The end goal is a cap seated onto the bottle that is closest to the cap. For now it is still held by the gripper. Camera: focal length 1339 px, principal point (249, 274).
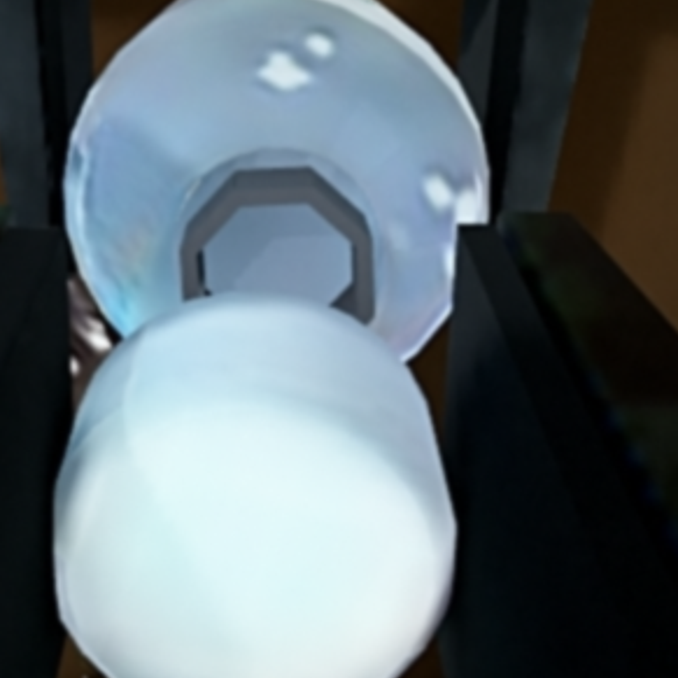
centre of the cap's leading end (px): (253, 459)
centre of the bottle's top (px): (278, 284)
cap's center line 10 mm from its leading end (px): (250, 547)
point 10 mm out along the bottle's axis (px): (279, 320)
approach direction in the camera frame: [0.01, -0.26, 0.96]
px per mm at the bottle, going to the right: 12.0
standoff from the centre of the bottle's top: 32.0 mm
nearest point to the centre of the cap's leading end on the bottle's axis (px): (282, 428)
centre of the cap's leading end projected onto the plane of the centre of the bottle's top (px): (256, 307)
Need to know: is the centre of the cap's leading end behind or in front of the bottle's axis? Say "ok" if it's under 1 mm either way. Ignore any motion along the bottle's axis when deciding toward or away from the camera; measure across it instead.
behind
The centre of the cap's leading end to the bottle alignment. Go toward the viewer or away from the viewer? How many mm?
toward, 2.0 mm
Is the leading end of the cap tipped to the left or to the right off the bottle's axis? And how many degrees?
right, 1°
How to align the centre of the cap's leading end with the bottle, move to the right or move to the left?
right
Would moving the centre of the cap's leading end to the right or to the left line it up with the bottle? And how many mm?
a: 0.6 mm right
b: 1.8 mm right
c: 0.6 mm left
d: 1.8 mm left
b
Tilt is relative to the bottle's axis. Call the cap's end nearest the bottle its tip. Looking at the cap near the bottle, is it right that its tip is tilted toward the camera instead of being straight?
Yes
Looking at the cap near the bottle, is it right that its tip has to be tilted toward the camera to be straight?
No
